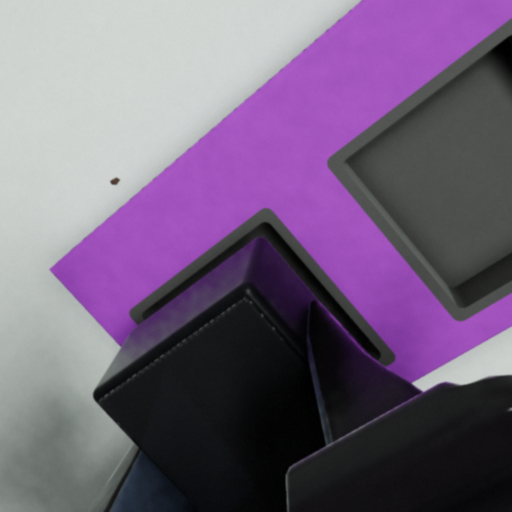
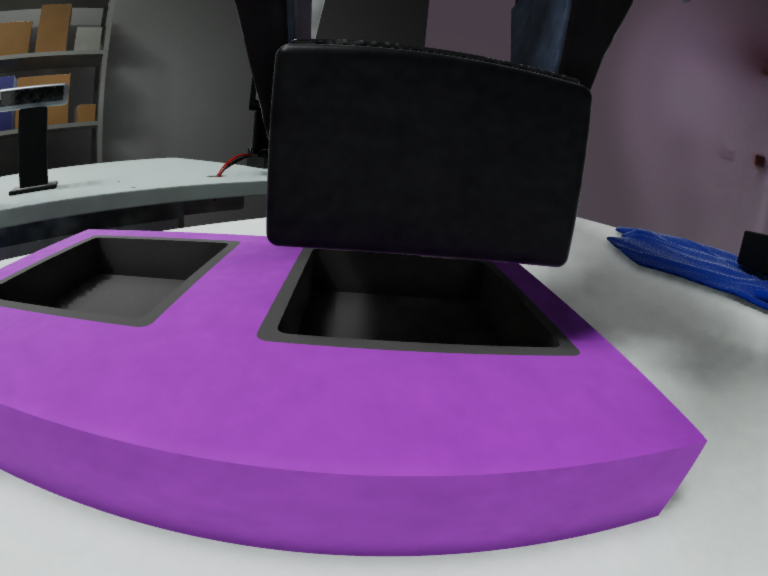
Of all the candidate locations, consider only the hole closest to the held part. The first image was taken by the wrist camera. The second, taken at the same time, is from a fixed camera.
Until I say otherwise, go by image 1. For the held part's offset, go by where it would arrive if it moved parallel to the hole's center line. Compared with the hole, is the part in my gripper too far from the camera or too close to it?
It's too close to the camera.
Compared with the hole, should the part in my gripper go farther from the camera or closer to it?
It should go farther from the camera.
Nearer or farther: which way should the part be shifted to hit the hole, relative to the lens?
Farther
